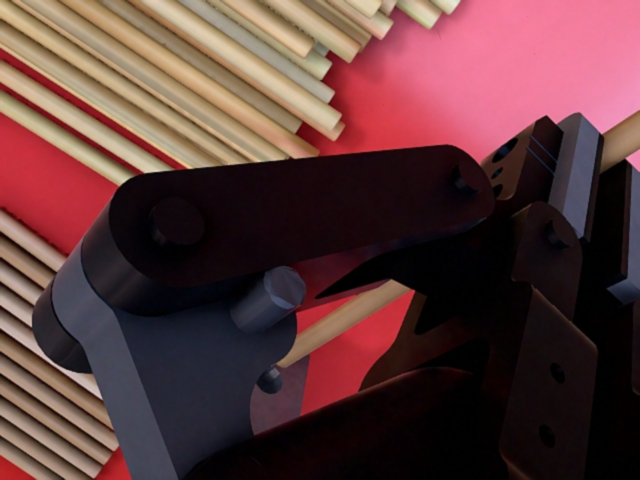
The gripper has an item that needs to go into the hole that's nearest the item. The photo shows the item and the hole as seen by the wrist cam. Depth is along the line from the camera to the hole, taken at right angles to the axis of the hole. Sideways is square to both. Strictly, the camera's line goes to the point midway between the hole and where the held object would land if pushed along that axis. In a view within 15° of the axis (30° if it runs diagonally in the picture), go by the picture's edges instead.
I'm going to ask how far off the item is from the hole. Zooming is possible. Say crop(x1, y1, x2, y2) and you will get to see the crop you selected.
crop(230, 310, 330, 410)
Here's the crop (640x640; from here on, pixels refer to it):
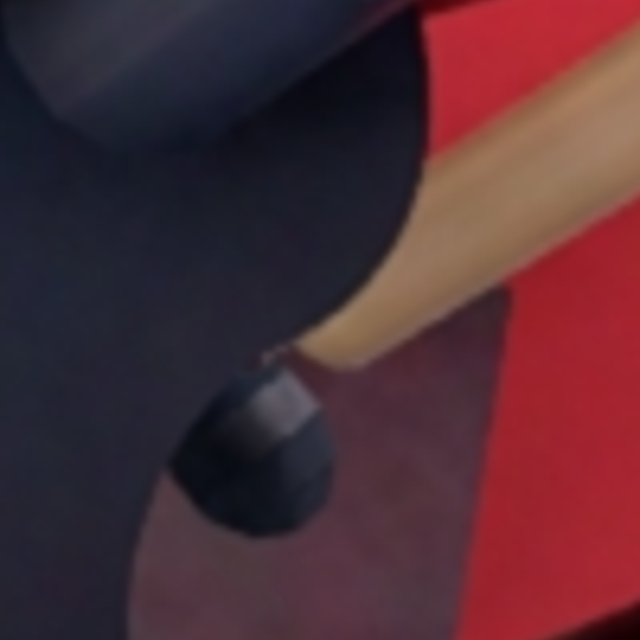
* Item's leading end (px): (326, 308)
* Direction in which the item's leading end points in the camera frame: [-0.57, 0.46, 0.68]
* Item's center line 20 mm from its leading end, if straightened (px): (535, 135)
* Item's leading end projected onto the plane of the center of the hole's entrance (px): (302, 328)
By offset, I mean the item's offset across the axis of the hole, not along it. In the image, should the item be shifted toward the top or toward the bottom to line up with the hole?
Toward the bottom
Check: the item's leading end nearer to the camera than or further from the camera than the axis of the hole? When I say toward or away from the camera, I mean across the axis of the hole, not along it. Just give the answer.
Further
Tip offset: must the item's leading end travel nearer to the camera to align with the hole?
Yes
